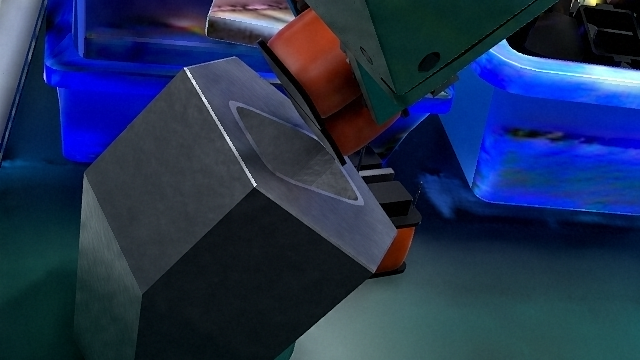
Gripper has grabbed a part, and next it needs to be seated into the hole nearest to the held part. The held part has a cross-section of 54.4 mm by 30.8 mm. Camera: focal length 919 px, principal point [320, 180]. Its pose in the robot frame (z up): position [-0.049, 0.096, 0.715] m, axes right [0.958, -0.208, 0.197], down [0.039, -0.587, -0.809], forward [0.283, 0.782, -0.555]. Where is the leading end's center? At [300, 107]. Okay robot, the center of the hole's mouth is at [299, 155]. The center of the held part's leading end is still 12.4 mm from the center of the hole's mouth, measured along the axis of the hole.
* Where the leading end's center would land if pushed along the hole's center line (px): [275, 132]
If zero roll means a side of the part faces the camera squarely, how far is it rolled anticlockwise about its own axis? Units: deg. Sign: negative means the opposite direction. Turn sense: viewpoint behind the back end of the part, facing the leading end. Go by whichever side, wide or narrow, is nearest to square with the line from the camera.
-34
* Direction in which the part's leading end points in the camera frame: [-0.80, 0.60, -0.04]
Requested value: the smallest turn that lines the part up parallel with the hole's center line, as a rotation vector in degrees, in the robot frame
[11, -16, -7]
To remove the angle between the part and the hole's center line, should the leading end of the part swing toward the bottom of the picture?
Yes
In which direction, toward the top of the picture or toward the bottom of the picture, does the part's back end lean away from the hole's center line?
Down
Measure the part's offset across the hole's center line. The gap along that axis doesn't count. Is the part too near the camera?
Yes
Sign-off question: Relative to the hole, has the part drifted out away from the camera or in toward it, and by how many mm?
In toward the camera, 2.2 mm
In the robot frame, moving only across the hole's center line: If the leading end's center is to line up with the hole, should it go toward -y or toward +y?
-y
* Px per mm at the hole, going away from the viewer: 0.9
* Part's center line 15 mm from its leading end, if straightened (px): [332, 76]
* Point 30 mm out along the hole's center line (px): [363, 95]
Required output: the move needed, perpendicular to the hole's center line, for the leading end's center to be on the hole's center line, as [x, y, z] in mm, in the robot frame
[8.9, -4.0, -6.0]
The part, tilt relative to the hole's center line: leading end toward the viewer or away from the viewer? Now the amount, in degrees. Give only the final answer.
Toward, 20°
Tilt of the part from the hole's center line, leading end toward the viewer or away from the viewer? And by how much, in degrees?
Toward, 20°
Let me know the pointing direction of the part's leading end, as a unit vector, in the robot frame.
[-0.75, -0.22, -0.62]
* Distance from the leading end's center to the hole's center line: 11.5 mm
